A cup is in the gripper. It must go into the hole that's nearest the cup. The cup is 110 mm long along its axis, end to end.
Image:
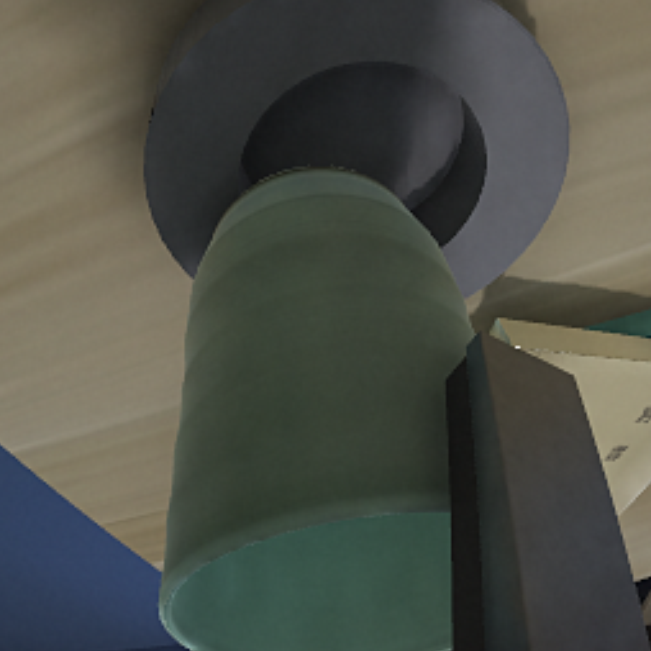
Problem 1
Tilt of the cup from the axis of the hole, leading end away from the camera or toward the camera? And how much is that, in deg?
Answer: away, 1 deg

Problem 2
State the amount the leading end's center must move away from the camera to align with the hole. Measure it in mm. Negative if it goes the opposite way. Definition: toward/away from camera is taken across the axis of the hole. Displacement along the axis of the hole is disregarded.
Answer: -17.8

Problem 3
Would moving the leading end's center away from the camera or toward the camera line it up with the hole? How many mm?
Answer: toward, 17.8 mm

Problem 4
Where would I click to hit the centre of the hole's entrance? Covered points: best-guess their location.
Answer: [365, 181]

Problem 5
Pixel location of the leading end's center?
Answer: [313, 252]

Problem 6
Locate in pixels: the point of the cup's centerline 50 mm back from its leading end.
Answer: [331, 381]

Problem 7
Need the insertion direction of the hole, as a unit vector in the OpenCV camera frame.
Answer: [-0.07, -0.70, 0.71]

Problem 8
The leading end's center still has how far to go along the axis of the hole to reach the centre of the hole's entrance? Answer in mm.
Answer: 5.1 mm

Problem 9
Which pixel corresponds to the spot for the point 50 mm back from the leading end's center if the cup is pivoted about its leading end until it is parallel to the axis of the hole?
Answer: [332, 383]
